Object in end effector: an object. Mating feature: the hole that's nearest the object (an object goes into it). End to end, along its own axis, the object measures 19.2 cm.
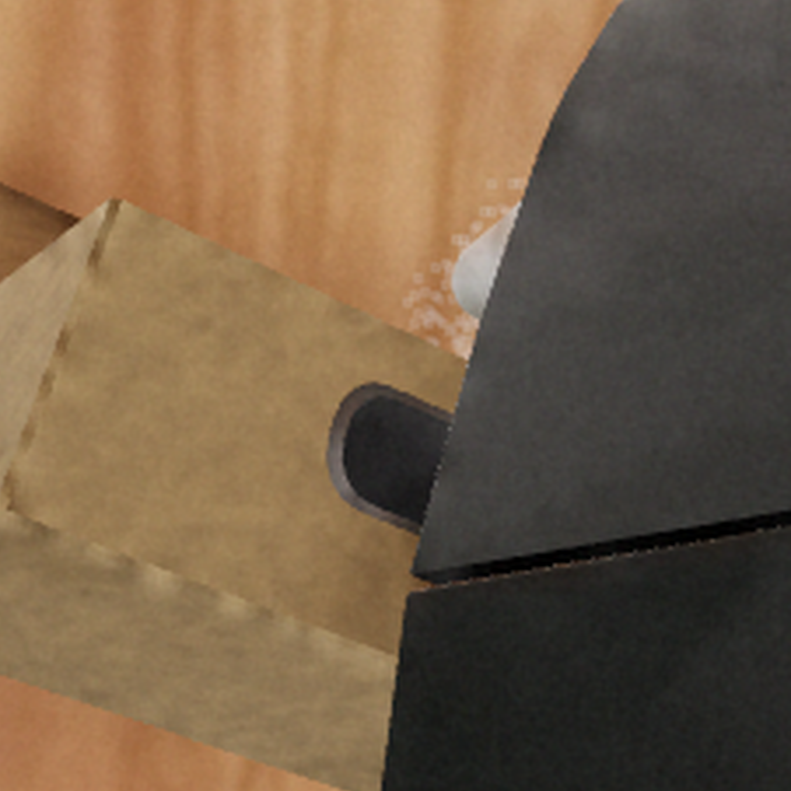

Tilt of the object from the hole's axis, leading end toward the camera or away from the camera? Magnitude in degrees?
Away, 1 degree
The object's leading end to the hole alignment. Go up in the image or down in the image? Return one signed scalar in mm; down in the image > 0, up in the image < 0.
8.2
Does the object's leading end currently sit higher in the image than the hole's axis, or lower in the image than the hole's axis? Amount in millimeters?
Higher, 8.2 mm
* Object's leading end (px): (500, 292)
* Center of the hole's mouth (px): (420, 466)
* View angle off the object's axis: 43 degrees
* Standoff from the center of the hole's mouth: 16.0 mm
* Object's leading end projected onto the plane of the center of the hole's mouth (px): (378, 372)
